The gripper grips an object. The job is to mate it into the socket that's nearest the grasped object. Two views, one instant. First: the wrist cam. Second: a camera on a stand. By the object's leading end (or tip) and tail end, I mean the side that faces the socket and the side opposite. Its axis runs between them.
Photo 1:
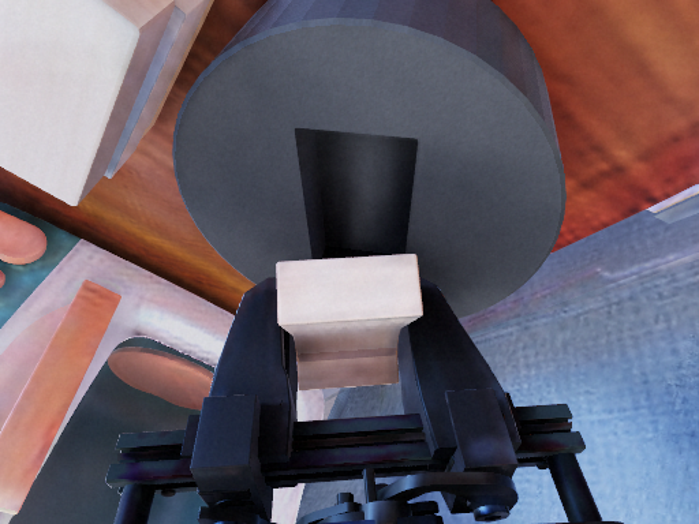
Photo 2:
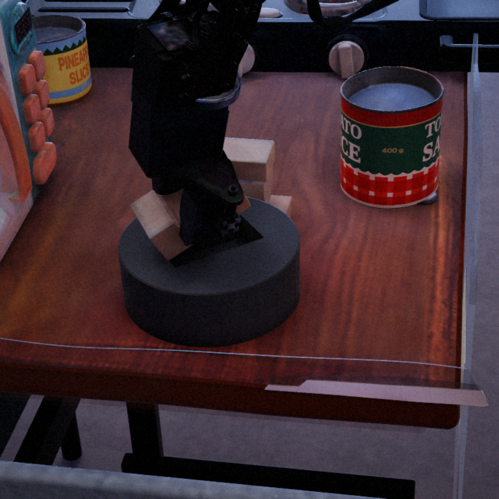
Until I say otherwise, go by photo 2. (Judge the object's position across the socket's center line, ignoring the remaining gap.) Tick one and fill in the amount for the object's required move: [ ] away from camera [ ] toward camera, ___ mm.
Away from camera, 2 mm
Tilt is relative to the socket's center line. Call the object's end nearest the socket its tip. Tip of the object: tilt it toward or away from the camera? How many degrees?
Toward, 25°
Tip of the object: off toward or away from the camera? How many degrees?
Away, 25°
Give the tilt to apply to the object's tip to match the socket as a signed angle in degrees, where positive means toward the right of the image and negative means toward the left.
-18°
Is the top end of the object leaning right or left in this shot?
Left.
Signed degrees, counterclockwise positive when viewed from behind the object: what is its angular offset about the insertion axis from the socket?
-5
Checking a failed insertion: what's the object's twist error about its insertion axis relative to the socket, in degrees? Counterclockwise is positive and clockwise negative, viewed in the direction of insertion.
-5°
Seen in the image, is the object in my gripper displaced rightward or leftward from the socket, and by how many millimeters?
Leftward, 5 mm
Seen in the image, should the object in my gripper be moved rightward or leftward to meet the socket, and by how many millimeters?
Rightward, 5 mm
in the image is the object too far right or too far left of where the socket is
too far left
